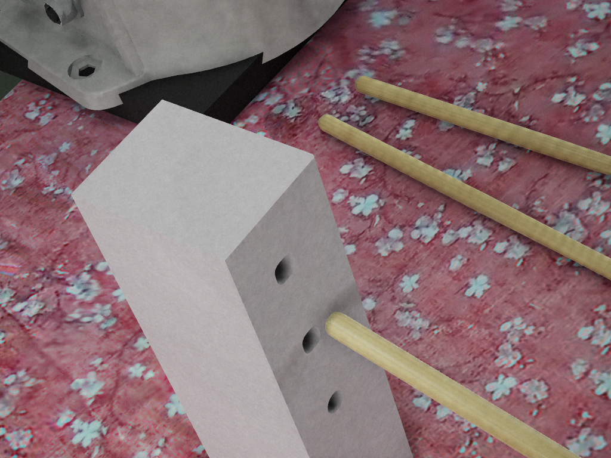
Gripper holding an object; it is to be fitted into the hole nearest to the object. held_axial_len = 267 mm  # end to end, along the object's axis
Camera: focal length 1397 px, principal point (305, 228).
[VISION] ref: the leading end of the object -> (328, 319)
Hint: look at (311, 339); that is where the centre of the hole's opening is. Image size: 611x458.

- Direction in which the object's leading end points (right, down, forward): [-0.81, -0.48, 0.33]
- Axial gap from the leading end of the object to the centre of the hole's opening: 3.2 mm
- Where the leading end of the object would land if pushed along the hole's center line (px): (319, 315)
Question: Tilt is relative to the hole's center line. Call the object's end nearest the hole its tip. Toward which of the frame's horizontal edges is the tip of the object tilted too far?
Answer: Toward the top edge
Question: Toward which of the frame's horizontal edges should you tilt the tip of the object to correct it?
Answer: Toward the bottom edge
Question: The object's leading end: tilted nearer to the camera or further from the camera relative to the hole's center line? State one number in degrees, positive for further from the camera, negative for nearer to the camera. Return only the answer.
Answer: -13.8
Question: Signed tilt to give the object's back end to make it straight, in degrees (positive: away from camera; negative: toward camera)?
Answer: -13.8°
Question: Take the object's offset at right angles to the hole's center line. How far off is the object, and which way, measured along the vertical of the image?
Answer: 7.3 mm toward the top
